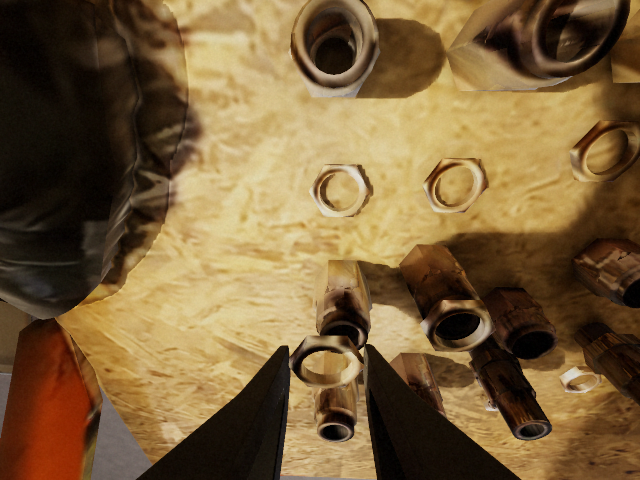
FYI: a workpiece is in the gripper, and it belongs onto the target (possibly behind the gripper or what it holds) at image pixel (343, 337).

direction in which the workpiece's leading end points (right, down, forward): [0.01, -0.49, 0.87]

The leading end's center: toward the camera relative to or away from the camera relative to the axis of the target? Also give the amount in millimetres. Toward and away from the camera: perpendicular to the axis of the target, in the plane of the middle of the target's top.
4.4 mm toward

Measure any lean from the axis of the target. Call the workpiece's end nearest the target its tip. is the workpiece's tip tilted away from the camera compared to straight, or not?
no

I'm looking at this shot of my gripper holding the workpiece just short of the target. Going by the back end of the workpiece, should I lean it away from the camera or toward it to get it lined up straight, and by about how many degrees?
Toward the camera, 2°
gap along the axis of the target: 14.8 mm
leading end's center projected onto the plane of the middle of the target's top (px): (327, 329)

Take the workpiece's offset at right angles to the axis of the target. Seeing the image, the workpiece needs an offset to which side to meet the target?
The right

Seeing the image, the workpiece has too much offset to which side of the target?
The left
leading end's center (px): (326, 358)
